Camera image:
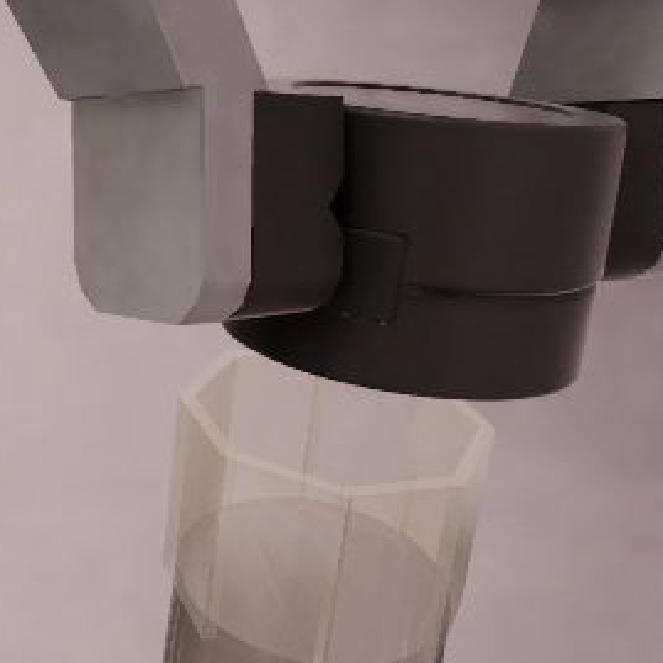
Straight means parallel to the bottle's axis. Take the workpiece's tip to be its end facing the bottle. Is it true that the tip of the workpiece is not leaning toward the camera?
No
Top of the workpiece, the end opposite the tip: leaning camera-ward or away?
Away
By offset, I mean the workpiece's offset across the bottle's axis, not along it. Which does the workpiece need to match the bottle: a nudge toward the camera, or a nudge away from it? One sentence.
It needs a nudge toward the camera.
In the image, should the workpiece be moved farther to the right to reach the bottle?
No
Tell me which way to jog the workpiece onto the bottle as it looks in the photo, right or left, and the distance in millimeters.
Left, 4.3 millimeters
